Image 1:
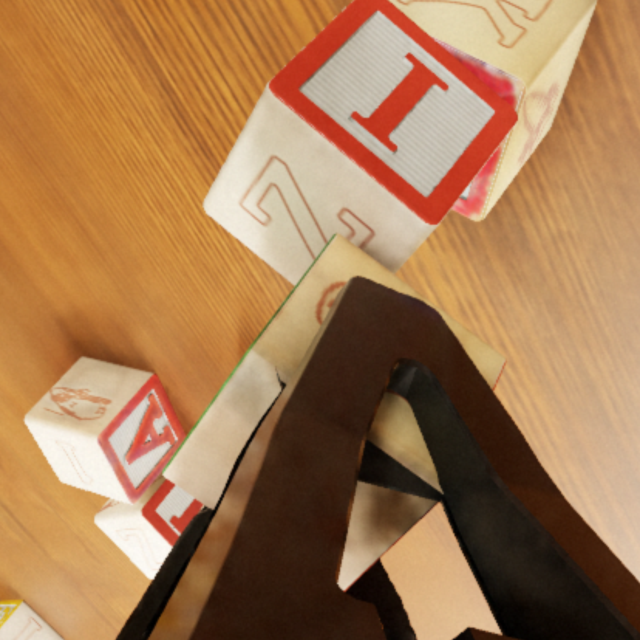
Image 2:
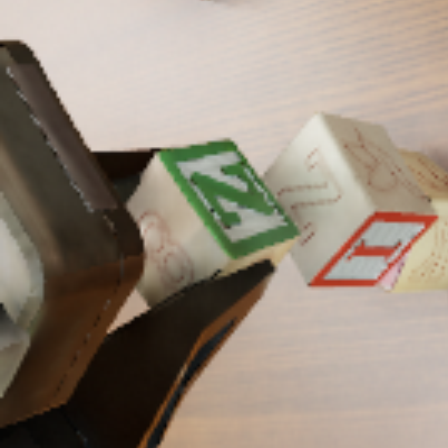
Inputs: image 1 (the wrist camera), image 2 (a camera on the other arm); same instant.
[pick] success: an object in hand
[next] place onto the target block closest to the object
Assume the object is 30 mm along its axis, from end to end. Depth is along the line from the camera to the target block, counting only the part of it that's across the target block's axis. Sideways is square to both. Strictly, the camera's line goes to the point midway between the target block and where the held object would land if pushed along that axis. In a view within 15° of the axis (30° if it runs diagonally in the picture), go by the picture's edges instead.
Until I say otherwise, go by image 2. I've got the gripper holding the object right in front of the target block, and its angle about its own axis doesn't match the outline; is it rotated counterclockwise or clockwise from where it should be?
It's rotated 2° counterclockwise from where it should be.
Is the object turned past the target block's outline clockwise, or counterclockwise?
counterclockwise
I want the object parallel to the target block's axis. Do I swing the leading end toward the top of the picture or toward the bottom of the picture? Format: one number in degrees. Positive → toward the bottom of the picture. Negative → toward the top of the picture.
12
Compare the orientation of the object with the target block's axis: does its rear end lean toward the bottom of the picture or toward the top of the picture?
Down
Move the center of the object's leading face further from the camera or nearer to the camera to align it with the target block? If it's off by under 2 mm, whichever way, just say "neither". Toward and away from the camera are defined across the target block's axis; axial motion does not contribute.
Nearer
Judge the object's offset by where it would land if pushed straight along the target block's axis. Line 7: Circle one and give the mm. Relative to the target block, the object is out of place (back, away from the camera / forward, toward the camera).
Back, away from the camera, 19.9 mm
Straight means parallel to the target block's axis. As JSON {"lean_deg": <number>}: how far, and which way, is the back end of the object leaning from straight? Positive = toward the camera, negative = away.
{"lean_deg": 7}
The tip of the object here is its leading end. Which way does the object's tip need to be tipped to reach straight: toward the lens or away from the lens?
Toward the lens, by 7°.
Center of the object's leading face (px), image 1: (373, 354)
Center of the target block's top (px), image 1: (308, 218)
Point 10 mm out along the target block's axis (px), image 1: (271, 259)
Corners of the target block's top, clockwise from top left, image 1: (264, 85), (435, 228), (344, 330), (197, 209)
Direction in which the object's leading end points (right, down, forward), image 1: [0.33, -0.59, 0.74]
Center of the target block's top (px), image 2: (309, 199)
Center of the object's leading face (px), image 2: (237, 225)
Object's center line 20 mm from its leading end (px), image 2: (189, 240)
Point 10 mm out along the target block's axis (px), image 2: (283, 196)
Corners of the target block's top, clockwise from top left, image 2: (316, 109), (375, 212), (306, 289), (250, 187)
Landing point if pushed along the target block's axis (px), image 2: (253, 226)
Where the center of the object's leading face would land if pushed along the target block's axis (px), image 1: (392, 328)
